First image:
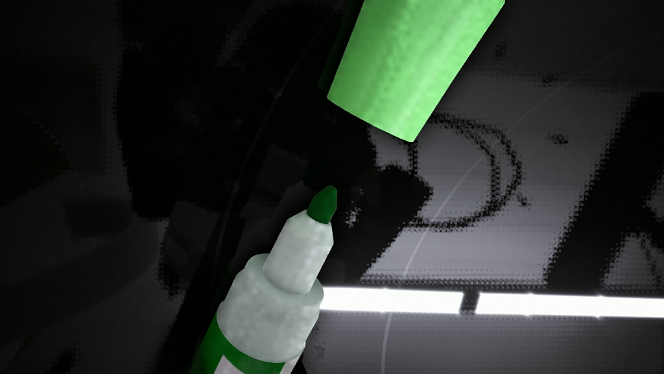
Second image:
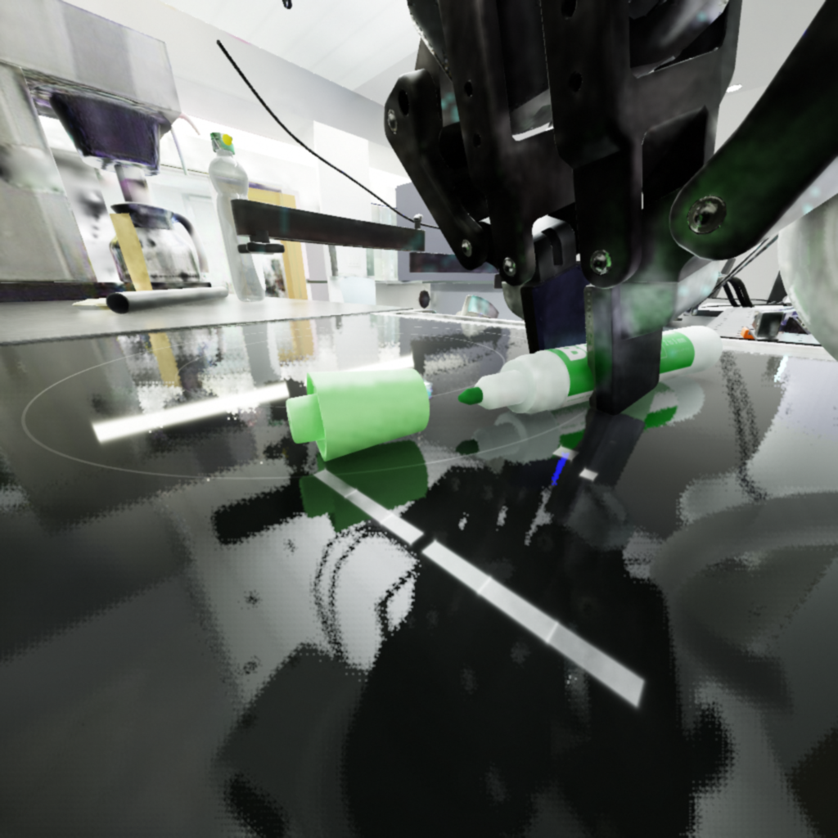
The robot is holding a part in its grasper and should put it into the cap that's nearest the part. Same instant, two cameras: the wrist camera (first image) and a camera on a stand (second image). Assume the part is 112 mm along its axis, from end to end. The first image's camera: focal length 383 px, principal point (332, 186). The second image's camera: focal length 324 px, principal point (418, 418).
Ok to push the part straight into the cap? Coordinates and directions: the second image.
Yes. It's lined up and straight, so slide it straight in.
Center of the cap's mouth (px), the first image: (369, 119)
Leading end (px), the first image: (332, 187)
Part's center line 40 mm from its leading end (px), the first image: (242, 364)
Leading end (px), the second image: (459, 398)
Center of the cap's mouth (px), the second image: (414, 400)
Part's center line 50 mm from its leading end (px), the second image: (589, 371)
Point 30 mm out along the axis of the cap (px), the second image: (511, 383)
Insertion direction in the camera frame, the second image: [-0.89, 0.18, -0.42]
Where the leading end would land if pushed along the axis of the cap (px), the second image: (414, 407)
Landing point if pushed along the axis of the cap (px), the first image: (368, 118)
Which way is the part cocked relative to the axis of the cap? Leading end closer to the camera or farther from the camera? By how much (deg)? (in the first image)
Farther, 1.2 degrees
